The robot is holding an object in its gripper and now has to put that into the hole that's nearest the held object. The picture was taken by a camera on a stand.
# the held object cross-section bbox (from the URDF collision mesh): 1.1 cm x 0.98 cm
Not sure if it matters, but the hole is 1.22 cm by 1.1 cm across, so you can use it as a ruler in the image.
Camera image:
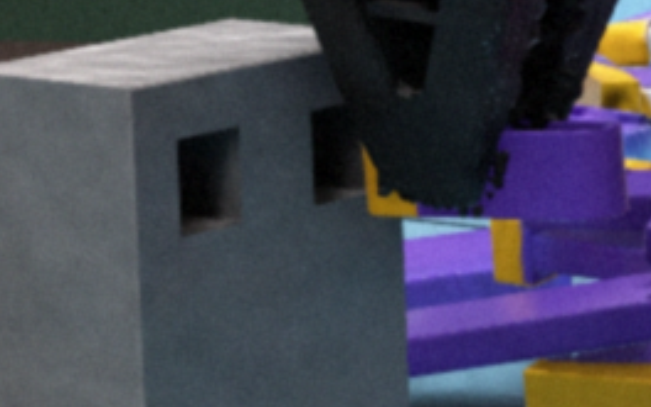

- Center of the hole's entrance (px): [341, 151]
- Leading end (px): [374, 166]
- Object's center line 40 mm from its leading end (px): [615, 171]
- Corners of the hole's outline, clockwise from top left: [310, 110], [369, 98], [372, 192], [314, 206]
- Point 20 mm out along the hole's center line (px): [460, 165]
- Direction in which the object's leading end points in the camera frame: [-0.77, 0.01, 0.64]
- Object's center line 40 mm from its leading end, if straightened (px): [617, 194]
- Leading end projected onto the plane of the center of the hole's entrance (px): [354, 163]
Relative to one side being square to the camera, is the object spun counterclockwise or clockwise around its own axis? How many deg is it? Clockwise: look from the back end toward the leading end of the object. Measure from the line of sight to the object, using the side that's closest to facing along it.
Counterclockwise, 10.7 deg
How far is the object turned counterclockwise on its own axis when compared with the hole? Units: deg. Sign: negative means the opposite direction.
0.9
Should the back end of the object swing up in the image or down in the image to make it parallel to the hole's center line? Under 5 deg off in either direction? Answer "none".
none
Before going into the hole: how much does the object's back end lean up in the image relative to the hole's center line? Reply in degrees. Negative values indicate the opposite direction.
3.9
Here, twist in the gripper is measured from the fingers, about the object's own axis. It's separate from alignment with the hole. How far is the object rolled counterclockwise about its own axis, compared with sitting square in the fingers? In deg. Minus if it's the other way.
-0.1
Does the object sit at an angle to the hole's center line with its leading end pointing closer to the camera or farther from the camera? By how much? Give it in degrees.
Farther, 1.1 deg
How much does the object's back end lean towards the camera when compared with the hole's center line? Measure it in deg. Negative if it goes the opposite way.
1.1
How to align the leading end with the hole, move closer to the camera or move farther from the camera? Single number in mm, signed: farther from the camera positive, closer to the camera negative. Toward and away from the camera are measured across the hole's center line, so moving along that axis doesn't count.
-2.7
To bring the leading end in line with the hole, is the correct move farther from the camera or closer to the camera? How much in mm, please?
Closer, 2.7 mm
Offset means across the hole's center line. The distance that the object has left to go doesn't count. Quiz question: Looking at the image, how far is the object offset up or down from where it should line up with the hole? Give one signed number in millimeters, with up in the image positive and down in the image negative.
-1.3 mm
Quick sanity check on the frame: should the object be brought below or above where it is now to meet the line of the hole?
Above
